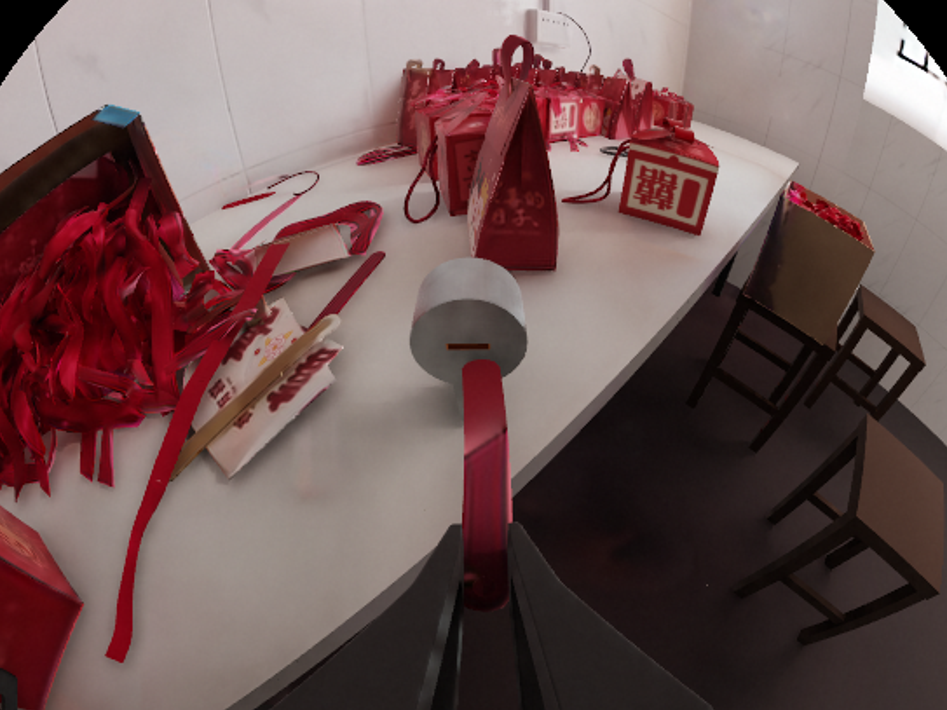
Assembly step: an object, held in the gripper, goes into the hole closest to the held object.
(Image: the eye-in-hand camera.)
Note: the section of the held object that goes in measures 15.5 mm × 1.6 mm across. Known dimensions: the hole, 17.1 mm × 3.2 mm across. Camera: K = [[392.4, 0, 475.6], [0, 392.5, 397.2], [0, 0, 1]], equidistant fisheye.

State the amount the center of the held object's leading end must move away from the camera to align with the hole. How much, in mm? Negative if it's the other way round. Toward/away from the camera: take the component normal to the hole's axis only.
0.5

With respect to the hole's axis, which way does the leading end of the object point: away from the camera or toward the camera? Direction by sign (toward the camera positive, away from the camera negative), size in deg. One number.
0.5

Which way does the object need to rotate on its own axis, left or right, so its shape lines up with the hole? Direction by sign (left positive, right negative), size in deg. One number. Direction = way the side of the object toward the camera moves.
-0.2
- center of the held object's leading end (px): (481,360)
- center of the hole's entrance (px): (468,346)
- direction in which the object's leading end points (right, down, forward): [0.00, -0.77, 0.64]
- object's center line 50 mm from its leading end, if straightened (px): (482,468)
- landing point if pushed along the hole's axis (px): (481,345)
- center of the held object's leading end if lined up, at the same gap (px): (467,361)
